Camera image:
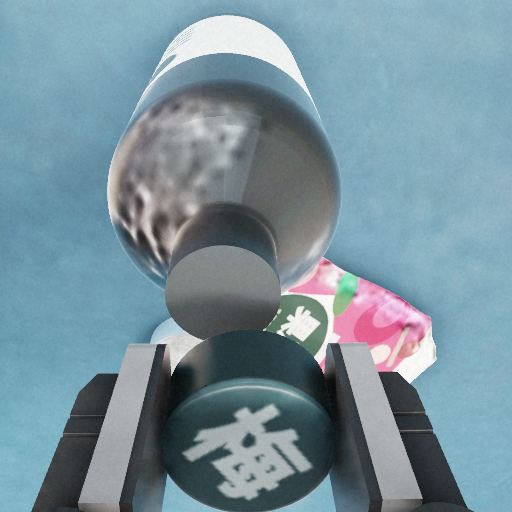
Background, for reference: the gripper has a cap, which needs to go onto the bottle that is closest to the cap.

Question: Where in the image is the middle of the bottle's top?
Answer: (223, 296)
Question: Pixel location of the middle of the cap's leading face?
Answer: (247, 395)
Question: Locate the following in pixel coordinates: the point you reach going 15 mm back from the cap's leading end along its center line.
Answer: (249, 454)
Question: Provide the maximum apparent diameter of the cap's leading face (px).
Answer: 158 px
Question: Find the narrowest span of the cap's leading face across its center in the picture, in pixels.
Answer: 125 px
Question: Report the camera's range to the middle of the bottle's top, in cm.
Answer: 12.3 cm
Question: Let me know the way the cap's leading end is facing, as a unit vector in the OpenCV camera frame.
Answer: [-0.02, -0.44, 0.90]
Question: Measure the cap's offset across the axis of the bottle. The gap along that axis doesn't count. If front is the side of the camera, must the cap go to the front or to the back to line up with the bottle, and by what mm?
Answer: To the front, 10.2 mm.
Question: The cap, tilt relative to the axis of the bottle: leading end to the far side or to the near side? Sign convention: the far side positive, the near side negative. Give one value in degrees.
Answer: +3.0
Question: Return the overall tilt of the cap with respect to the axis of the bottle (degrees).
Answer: 3.0°
